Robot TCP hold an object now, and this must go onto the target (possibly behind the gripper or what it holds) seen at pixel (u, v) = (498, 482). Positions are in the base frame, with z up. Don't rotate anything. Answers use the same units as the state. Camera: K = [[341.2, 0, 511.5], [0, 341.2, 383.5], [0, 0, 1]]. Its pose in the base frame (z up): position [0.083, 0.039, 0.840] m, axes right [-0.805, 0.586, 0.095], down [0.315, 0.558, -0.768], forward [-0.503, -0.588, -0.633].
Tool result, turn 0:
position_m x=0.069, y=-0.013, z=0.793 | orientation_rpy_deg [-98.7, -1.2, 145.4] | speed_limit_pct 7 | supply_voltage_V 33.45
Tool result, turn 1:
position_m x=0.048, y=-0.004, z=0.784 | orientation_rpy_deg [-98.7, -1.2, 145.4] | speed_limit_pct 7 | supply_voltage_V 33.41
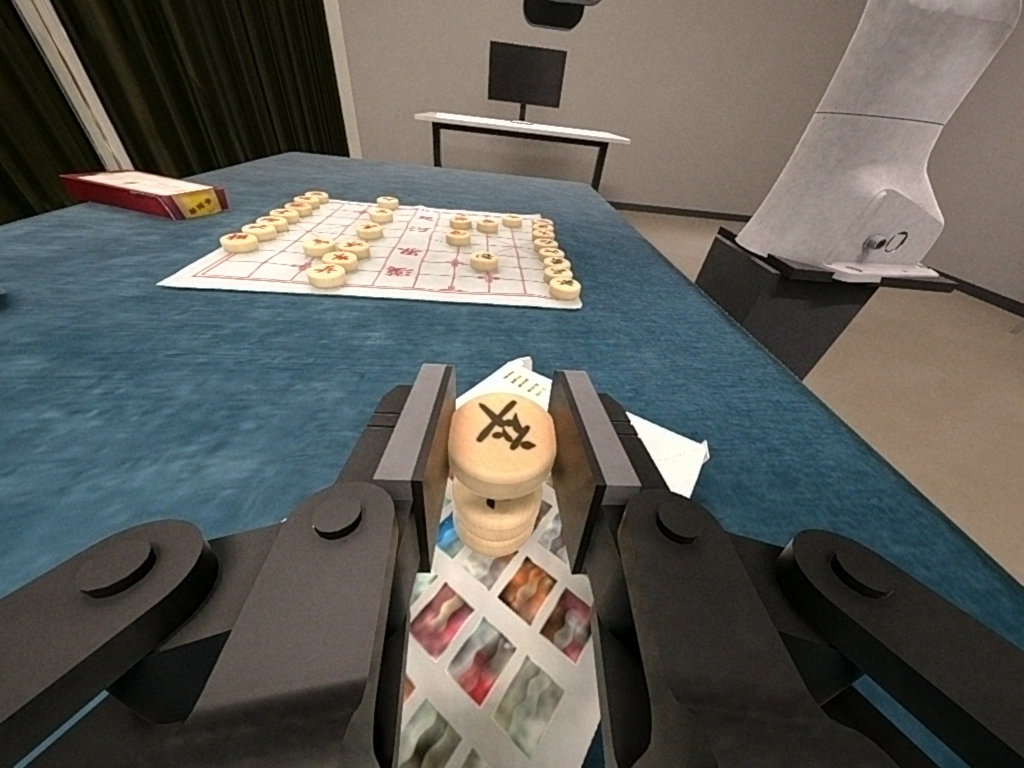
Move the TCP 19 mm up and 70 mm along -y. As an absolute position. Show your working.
Now at x=0.048, y=-0.004, z=0.784
Move by x=0.000, y=-0.070, z=0.019
x: 0.048 + 0.000 = 0.048
y: -0.004 - 0.070 = -0.074
z: 0.784 + 0.019 = 0.803
=> x=0.048, y=-0.074, z=0.803

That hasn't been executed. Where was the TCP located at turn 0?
x=0.069, y=-0.013, z=0.793

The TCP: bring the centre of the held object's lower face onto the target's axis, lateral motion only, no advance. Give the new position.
x=0.046, y=-0.006, z=0.784
